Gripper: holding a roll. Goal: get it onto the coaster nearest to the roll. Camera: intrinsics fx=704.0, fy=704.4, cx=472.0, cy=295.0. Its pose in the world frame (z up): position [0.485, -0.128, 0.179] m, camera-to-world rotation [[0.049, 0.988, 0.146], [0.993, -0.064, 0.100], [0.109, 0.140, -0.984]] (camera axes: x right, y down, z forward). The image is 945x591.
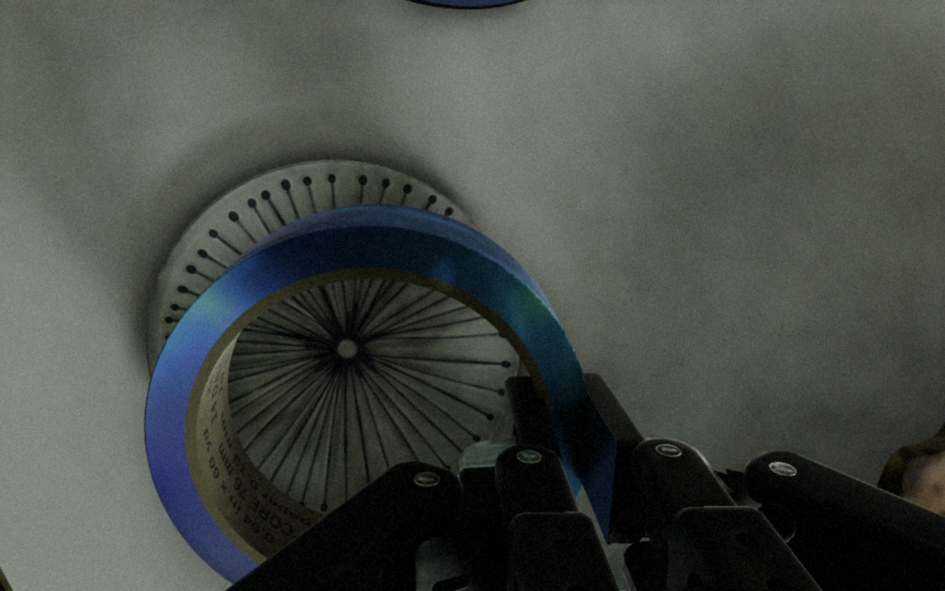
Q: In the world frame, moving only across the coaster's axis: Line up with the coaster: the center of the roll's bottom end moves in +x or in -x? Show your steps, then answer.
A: Move right ≈ -11.6 mm, along [0.05, 1.00, 0.00]
Move down in the image ≈ -7.8 mm, along [1.00, -0.05, 0.00]
x: -11.6 × 0.05 + -7.8 × 1.0 = -8.4 mm
So: -x

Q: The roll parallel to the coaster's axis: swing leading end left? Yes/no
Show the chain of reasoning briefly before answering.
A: Leading end at x=379, y=395
20 mm back along its center line: x=374, y=434
If it were straight, that would be at x=377, y=420
The difference has a component of 3.9 px left
At about 4.52 px/mm, that's 3.9 / 4.52 = 0.9 mm
Its back end leans asin(0.9 / 20) = 3° that way, so its leading end points right
So: Yes

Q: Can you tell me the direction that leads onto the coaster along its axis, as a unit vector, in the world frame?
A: [0.00, 0.00, -1.00]

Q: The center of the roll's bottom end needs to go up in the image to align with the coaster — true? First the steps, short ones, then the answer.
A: Leading end at x=379, y=395, coaster at x=338, y=347
Gap along the axis ≈ 21.3 mm
Pushed straight on, it lands at x=381, y=374
Its miss has a component of 27.2 px down in the image
Scale that way ≈ 3.51 px/mm
Offset = 27.2 / 3.51 = 7.7 mm
So: Yes

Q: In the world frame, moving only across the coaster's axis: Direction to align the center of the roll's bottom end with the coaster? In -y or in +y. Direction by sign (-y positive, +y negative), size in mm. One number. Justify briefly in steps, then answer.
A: Move right ≈ -11.6 mm, along [0.05, 1.00, 0.00]
Move down in the image ≈ -7.8 mm, along [1.00, -0.05, 0.00]
y: -11.6 × 1.0 + -7.8 × -0.05 = -11.2 mm
So: 11.2

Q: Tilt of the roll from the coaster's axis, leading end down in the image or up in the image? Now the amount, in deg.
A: Up, 9°

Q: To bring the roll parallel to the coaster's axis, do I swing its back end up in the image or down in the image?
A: Up

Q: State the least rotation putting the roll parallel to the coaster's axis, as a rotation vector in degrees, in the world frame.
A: [-3, -9, 0]

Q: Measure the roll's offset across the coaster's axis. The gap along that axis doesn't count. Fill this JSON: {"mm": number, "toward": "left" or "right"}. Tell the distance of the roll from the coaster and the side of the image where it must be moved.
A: {"mm": 11.6, "toward": "left"}

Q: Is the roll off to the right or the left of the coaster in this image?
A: The right
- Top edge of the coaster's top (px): x=333, y=158
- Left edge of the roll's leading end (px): x=181, y=397
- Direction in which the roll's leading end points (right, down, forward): [-0.06, -0.30, 0.95]
